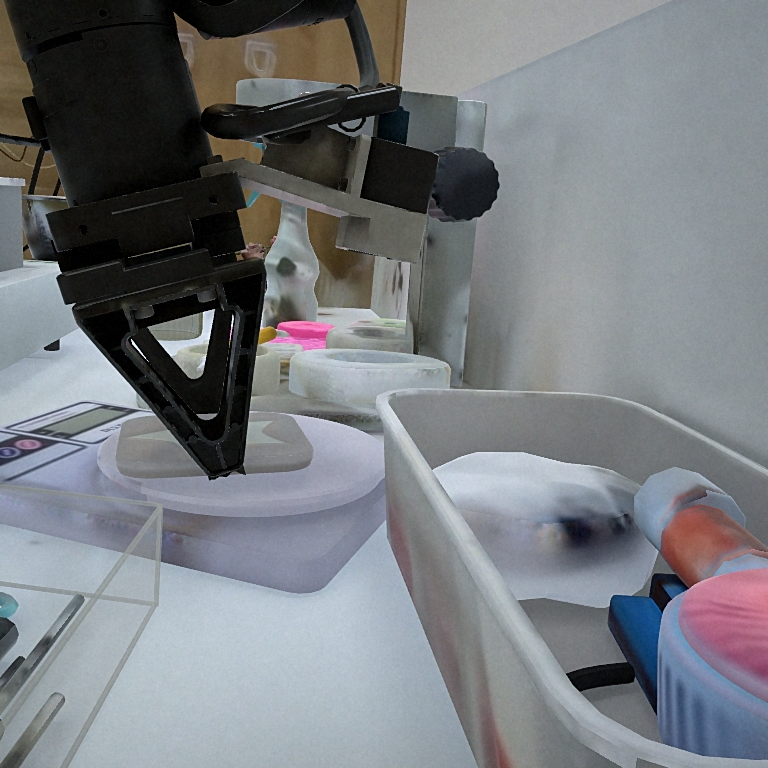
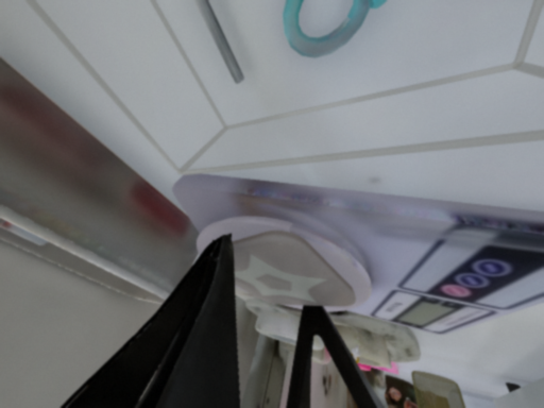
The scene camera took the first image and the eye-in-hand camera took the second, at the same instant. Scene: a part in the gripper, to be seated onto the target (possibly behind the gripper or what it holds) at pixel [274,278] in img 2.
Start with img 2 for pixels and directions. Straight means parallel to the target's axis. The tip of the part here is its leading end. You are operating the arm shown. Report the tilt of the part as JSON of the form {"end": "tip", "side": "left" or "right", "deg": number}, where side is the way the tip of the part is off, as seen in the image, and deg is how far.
{"end": "tip", "side": "left", "deg": 3}
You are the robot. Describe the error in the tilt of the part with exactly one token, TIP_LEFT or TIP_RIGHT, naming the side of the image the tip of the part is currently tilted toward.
TIP_LEFT
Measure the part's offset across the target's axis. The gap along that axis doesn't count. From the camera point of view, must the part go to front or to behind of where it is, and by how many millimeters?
To behind, 22.9 mm
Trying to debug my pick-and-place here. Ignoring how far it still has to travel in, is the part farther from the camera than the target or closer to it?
Closer
